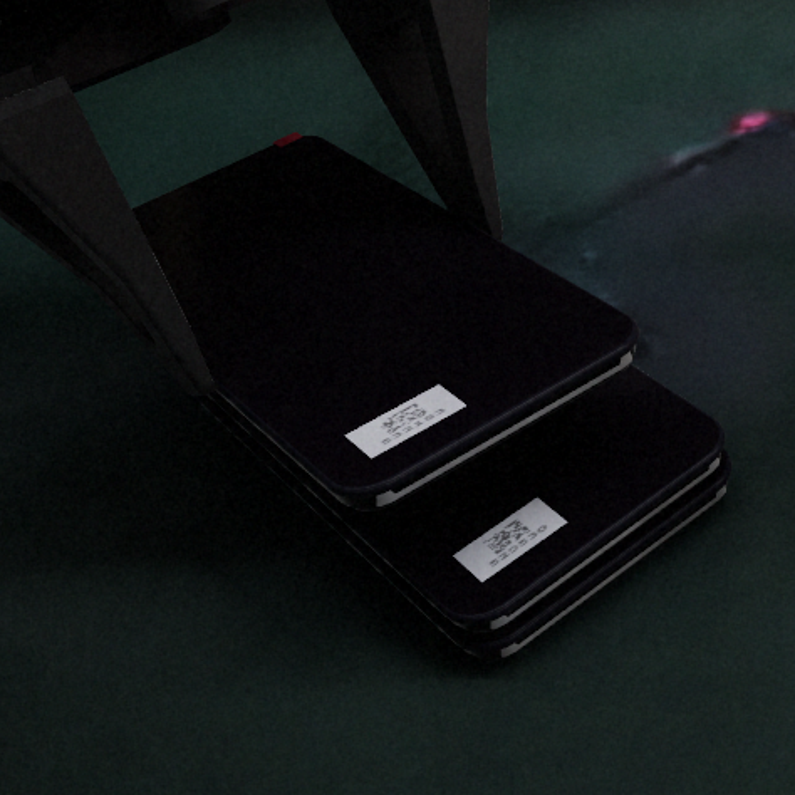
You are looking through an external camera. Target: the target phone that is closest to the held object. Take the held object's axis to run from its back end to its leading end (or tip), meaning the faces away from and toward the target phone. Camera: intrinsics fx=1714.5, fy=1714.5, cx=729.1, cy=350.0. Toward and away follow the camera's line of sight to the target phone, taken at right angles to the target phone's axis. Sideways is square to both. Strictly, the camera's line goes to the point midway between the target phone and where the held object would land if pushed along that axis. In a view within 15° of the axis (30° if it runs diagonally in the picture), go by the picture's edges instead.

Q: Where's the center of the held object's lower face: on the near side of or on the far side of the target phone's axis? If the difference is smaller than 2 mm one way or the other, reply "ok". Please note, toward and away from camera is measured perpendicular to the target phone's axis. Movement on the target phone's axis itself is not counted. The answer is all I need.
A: far side
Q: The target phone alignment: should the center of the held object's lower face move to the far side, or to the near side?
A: near side
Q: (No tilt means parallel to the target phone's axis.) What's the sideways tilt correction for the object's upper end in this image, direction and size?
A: Left, 3°
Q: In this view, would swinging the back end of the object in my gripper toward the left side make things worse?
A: No
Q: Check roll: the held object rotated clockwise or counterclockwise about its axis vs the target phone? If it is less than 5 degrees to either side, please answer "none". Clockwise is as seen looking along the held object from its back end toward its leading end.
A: none
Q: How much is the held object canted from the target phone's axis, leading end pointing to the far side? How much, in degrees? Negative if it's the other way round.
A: -5
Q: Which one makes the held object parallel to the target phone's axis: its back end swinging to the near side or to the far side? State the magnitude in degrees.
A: near side, 5 degrees
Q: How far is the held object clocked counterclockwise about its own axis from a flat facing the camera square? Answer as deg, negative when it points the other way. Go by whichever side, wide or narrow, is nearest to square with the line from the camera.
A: 18
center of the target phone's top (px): [409, 373]
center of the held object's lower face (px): [335, 310]
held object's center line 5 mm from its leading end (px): [329, 292]
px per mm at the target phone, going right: 4.1
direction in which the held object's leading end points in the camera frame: [0.16, 0.82, 0.55]
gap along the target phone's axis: 20.6 mm
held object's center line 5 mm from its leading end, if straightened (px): [328, 294]
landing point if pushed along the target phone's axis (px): [362, 373]
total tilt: 6 degrees
